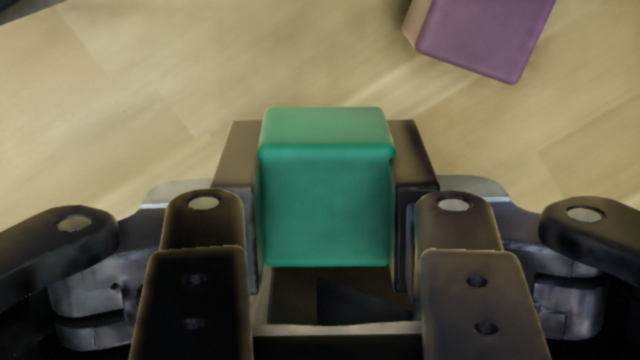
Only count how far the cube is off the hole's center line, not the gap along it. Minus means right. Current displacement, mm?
18.0 mm
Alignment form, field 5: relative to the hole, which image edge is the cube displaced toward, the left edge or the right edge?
Left edge
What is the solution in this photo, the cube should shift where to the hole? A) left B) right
B
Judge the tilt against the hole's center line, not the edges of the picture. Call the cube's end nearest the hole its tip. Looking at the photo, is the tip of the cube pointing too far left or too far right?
It's pointing too far right.
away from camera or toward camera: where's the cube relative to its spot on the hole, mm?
toward camera, 10.3 mm
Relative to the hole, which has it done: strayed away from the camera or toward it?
toward
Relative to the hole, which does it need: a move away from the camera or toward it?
away
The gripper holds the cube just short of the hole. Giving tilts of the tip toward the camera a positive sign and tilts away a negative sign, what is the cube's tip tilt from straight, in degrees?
-9°
